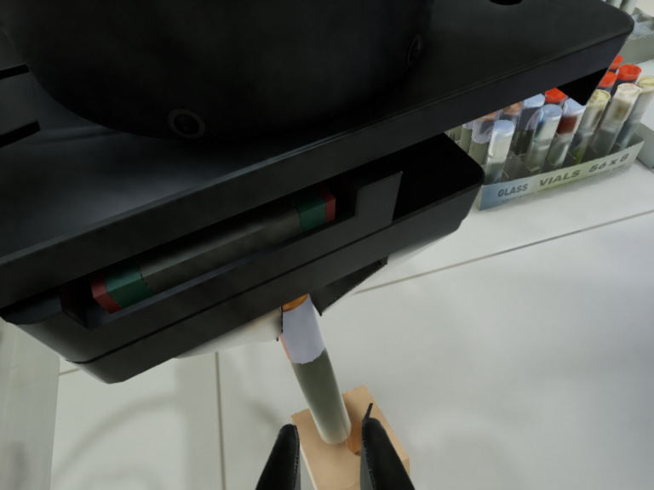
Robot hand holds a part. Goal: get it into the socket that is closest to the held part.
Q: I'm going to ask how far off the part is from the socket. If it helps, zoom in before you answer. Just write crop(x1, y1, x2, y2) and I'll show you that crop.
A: crop(250, 300, 440, 490)
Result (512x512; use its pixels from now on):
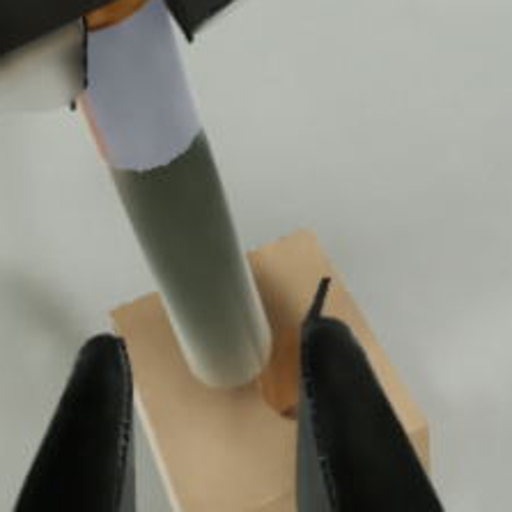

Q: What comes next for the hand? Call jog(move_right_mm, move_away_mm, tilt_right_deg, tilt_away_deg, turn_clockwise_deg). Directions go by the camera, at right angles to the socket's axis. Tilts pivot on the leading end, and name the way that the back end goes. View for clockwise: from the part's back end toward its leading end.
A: jog(12.3, 2.6, 6, 2, 0)

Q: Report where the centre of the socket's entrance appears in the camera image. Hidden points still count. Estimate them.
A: (307, 371)

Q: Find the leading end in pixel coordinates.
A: (229, 349)

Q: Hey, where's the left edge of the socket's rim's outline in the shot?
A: (255, 380)

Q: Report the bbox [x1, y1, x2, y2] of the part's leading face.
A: [187, 309, 272, 392]

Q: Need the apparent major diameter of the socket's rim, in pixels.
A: 104 px

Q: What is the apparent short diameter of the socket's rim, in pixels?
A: 95 px

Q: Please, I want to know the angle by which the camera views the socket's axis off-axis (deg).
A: 33 deg

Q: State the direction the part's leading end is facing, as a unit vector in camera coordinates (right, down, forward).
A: [0.22, 0.81, 0.54]

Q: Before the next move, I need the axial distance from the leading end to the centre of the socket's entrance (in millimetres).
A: 13.7 mm

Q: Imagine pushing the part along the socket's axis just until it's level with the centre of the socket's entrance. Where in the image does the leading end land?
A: (239, 398)

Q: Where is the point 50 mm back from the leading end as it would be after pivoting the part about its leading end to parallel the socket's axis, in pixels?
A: (187, 132)
